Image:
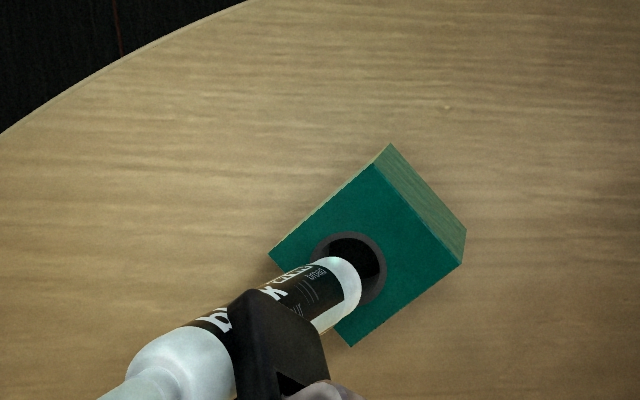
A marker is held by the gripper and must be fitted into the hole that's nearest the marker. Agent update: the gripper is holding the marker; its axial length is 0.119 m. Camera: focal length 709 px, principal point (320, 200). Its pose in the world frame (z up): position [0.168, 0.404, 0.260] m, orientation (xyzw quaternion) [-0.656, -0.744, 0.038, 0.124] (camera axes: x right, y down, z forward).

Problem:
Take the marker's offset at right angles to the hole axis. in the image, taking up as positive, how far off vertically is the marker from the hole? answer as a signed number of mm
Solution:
-2 mm

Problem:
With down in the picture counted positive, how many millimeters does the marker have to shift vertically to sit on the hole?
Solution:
-2 mm

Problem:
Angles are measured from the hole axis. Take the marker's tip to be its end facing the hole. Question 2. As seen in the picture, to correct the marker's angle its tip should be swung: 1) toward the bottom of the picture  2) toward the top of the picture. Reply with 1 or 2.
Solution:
2

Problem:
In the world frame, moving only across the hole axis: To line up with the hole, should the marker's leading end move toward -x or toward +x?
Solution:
-x

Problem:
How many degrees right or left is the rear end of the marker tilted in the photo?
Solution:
5.6° left.

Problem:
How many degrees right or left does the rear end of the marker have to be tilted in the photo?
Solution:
5.6° right.

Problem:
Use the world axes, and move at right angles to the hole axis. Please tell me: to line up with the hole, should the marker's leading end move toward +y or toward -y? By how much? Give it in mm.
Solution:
2 mm +y

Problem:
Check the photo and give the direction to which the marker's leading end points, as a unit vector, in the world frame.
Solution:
[-0.33, 0.41, -0.85]

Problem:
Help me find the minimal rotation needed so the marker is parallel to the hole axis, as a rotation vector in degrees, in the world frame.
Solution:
[-5, 8, 6]

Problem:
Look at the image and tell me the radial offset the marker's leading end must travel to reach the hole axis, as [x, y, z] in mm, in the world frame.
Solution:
[-2.0, 1.8, 1.8]

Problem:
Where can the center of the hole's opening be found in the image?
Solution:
(346, 268)

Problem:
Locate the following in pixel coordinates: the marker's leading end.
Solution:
(331, 286)

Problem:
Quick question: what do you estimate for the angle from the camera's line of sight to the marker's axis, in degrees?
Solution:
21.3

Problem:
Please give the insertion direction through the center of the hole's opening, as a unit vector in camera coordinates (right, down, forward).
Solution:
[0.24, -0.24, 0.94]

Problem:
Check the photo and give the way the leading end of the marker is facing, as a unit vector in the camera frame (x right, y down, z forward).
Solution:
[0.33, -0.07, 0.94]

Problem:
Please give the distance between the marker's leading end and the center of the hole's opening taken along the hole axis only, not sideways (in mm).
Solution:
10

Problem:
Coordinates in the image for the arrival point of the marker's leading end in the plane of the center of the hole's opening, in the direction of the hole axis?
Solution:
(338, 275)
